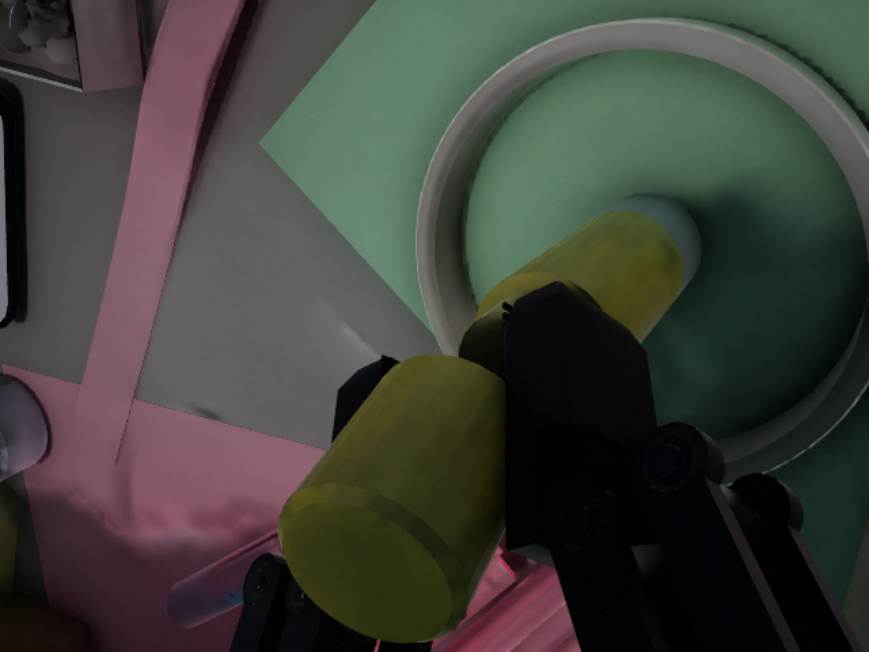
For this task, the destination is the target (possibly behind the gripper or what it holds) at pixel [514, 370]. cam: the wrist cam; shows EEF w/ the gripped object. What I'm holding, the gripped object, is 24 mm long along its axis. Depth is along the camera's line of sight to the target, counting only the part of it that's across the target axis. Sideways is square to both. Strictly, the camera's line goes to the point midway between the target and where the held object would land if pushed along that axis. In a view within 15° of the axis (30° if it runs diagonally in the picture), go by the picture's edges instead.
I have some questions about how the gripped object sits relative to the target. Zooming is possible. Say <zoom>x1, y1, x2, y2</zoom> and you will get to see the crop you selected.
<zoom>310, 272, 690, 652</zoom>
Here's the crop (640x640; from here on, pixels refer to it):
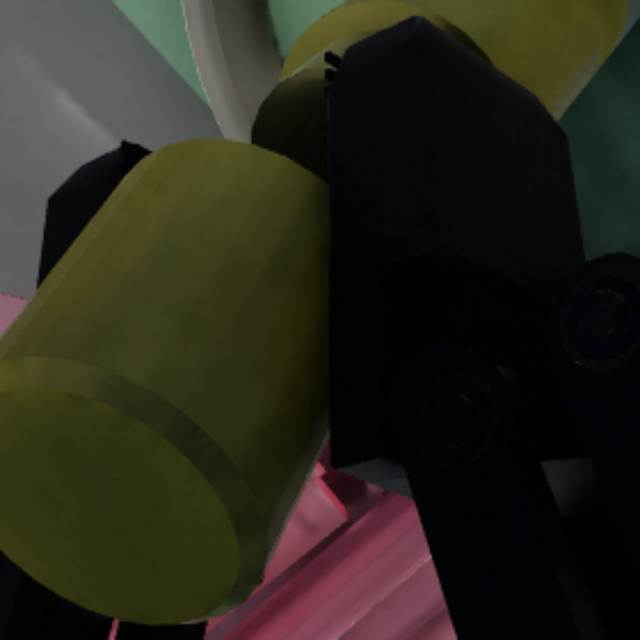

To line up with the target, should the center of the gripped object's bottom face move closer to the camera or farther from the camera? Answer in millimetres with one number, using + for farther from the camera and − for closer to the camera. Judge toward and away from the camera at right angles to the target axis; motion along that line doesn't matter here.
-3.3

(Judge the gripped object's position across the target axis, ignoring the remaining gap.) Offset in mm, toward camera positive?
-3.3 mm

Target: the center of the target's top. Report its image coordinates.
(345, 166)

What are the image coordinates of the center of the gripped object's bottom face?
(244, 263)

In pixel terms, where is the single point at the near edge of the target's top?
(414, 100)

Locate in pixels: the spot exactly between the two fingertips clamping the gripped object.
(292, 106)

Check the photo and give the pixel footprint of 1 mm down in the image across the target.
13.2

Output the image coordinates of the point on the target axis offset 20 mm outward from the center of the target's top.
(227, 277)

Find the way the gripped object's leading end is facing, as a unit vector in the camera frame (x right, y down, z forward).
[0.39, -0.51, 0.77]

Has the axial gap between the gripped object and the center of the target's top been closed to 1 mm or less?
no

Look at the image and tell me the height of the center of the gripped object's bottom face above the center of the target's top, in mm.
13.3 mm

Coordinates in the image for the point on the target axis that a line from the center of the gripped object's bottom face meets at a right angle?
(271, 236)

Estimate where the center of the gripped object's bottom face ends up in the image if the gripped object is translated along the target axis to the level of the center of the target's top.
(319, 192)

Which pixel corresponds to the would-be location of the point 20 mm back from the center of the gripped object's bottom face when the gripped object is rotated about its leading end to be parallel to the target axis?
(96, 404)
